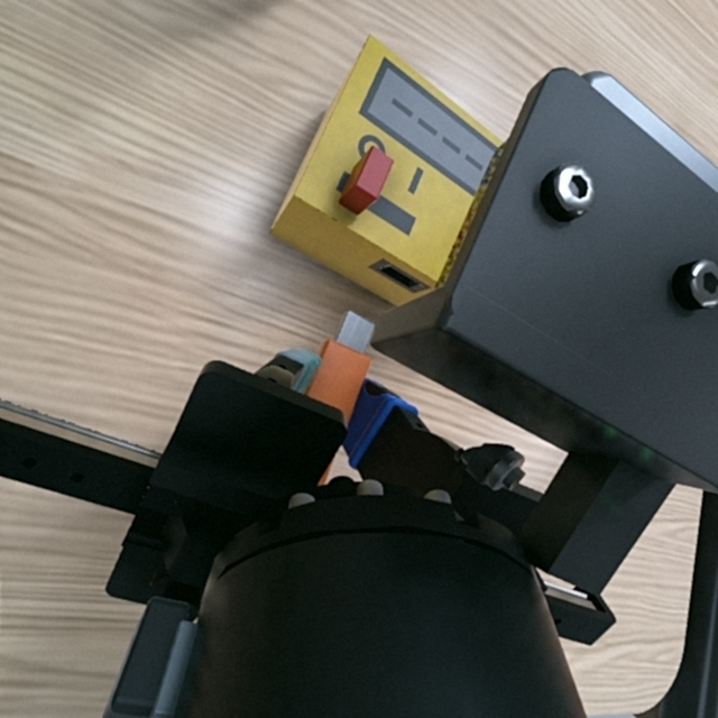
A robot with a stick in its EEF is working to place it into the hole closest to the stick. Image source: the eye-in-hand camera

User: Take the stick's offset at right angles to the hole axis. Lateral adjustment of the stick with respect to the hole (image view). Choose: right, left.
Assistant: Right
